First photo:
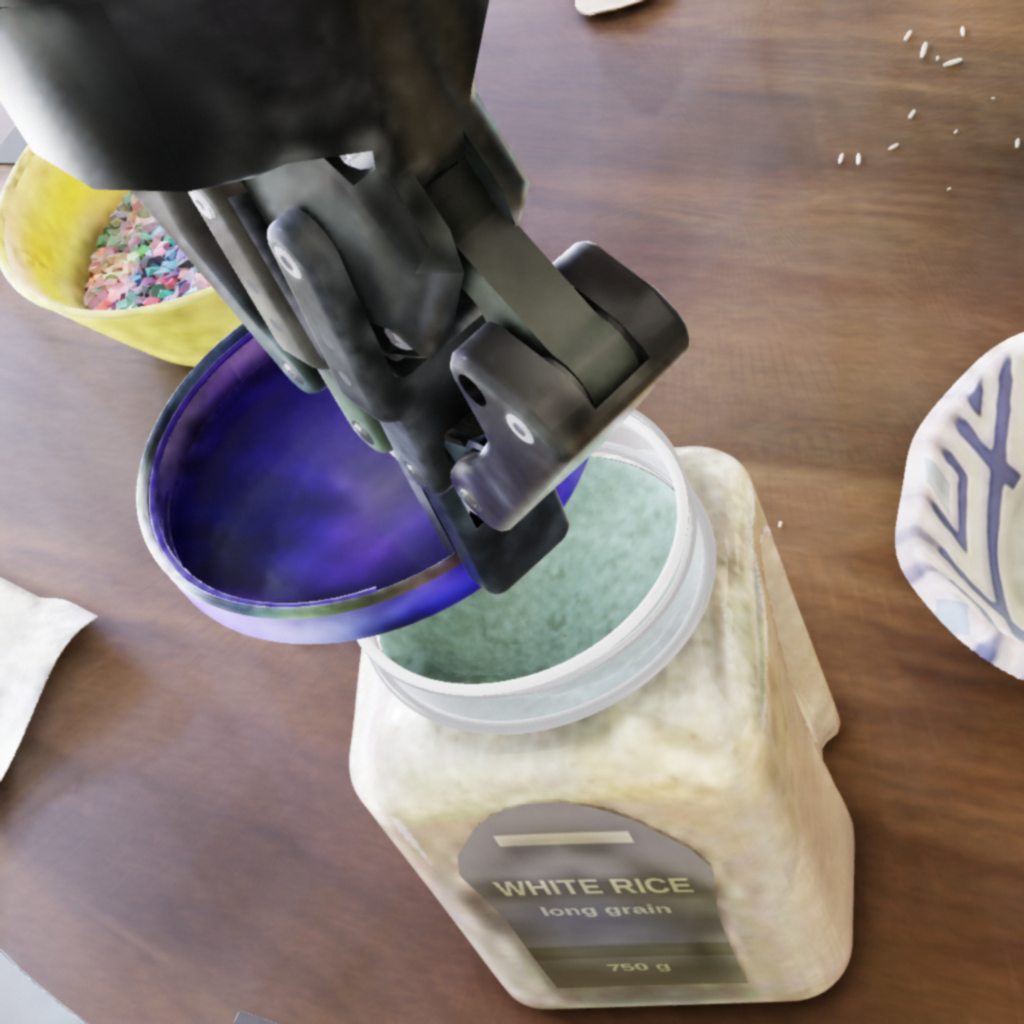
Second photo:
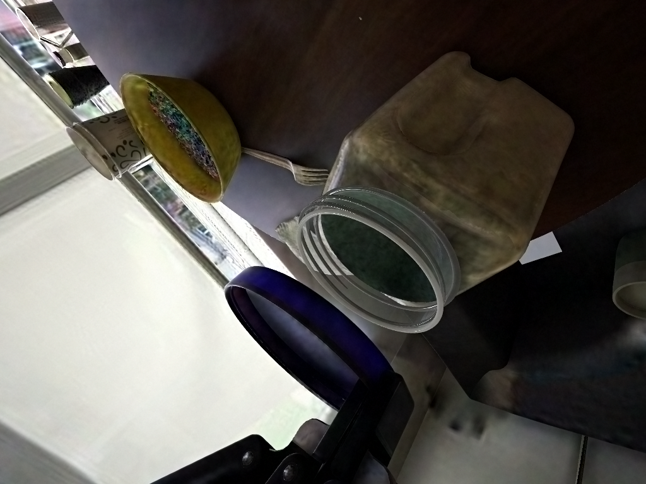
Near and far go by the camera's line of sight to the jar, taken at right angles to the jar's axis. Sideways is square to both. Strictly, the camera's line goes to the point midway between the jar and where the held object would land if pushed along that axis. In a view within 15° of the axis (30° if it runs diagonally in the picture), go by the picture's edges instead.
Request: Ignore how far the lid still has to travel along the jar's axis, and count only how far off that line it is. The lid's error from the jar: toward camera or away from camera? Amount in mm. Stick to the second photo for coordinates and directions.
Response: Away from camera, 18.7 mm.
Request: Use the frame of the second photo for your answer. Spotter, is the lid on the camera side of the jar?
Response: No
